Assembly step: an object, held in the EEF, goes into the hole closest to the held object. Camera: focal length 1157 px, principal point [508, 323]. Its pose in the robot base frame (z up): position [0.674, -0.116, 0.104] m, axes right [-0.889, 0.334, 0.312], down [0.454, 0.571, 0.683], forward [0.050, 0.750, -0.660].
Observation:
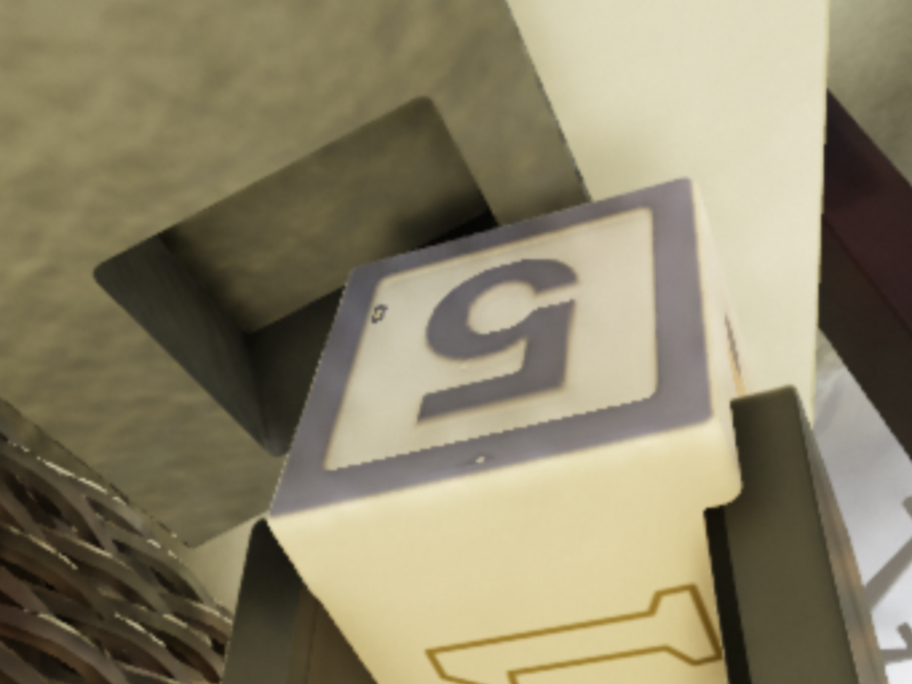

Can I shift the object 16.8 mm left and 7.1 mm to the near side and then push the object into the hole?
Not yet. Tilt the object's back end 18.8° right and 16.5° to the far side, pivoting on its leading end. Roll it 2.1° counterclockwise, as seen from its back end. Then make that move, and push it straight in.

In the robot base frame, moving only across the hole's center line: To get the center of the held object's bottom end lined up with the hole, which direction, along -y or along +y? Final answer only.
-y

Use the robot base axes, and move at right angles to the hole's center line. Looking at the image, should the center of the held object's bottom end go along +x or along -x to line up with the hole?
+x

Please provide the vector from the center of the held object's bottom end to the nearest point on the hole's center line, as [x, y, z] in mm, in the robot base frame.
[15.8, -9.1, 0.0]

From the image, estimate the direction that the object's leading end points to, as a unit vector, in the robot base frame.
[-0.29, 0.31, -0.91]

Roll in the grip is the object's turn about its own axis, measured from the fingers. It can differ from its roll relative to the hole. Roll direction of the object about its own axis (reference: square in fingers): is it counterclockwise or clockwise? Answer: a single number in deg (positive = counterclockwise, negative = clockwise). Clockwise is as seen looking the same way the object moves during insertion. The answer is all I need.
-2.3
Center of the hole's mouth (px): [342, 298]
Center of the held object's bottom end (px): [571, 361]
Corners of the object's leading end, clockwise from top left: [347, 264], [694, 168], [778, 450], [473, 513]
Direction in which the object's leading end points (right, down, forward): [0.07, -0.58, 0.81]
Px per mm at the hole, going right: 11.2
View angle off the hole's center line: 44.6°
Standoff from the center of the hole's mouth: 11.1 mm
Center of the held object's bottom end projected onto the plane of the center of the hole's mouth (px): [530, 278]
